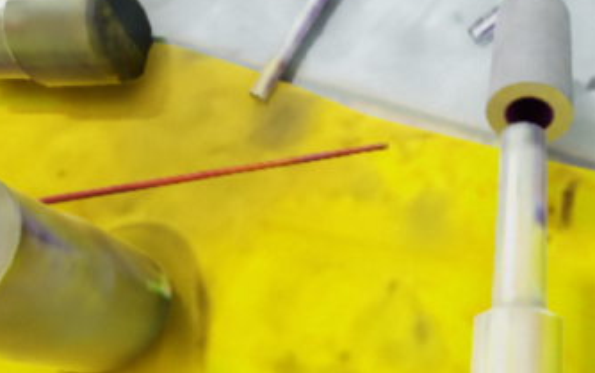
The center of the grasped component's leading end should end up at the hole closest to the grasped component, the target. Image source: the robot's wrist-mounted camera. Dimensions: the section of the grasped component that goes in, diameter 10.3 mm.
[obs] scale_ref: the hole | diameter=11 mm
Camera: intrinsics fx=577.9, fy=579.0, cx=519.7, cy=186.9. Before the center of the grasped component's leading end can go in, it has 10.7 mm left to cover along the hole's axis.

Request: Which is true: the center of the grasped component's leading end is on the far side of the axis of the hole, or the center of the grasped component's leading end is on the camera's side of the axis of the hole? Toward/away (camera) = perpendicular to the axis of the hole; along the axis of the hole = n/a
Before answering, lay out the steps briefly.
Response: Leading end at [523, 132], hole at [529, 115]
Gap along the axis ≈ 10.7 mm
Pushed straight in, it lands at [525, 99]
Its miss has a component of 15.8 px towards the camera
Scale that way ≈ 3.18 px/mm
Offset = 15.8 / 3.18 = 5.0 mm
Answer: Camera's side

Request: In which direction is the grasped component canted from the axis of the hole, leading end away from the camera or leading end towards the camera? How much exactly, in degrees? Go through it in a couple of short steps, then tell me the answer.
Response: If it were straight, the grasped component would be seen about 45° from end-on
It's seen about 62° from end-on
Its back end leans 62 - 45 = 17° away from the camera, so its leading end points towards the camera
Answer: 17 deg towards

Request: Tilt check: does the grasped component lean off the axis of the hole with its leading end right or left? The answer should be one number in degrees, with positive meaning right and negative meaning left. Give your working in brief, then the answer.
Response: Leading end at [523, 132]
30 mm back along its center line: [520, 264]
If it were straight, that would be at [518, 245]
The difference has a component of 2.4 px right
At about 5.17 px/mm, that's 2.4 / 5.17 = 0.5 mm
Its back end leans asin(0.5 / 30) = 1° that way, so its leading end points left
Answer: -1

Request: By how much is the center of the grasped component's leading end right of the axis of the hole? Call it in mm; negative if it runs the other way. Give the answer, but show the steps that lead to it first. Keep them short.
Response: Leading end at [523, 132], hole at [529, 115]
Gap along the axis ≈ 10.7 mm
Pushed straight in, it lands at [525, 99]
Its miss has a component of 4.5 px left
Scale that way ≈ 4.25 px/mm
Offset = 4.5 / 4.25 = 1.1 mm
Answer: -1.1

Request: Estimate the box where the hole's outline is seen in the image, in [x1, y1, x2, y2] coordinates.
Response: [506, 97, 552, 131]

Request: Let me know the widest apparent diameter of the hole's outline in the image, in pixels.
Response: 46

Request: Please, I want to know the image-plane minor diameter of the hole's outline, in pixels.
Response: 34

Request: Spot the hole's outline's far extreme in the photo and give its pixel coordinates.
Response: [528, 132]

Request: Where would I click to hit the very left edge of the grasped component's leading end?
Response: [501, 131]

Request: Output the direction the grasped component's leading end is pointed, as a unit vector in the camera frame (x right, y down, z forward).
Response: [0.03, -0.92, 0.39]

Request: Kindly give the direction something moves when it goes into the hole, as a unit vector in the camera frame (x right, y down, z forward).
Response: [0.04, -0.77, 0.64]

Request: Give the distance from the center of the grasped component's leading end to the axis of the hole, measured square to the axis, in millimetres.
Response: 5.1
